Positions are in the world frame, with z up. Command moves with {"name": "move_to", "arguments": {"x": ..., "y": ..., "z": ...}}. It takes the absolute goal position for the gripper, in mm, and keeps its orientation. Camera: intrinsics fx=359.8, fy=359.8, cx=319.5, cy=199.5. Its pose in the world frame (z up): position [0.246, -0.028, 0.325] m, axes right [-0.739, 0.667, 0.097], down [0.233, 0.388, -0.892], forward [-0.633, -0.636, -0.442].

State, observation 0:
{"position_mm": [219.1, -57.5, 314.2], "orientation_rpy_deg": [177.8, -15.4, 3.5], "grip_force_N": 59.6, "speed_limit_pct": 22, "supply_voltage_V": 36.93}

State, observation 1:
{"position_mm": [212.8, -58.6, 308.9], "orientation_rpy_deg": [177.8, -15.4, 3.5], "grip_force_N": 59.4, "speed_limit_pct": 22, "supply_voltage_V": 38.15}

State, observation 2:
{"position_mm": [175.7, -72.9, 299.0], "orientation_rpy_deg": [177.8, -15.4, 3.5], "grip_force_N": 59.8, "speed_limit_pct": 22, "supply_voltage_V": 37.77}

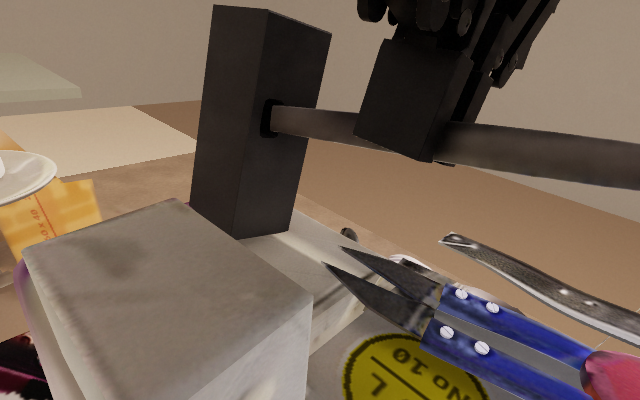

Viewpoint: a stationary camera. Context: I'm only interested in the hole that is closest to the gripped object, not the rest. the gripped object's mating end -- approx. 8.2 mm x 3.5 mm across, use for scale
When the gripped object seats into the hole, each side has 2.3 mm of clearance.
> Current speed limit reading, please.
22%
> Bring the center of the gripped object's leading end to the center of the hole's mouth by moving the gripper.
{"name": "move_to", "arguments": {"x": 173.1, "y": -77.6, "z": 297.4}}
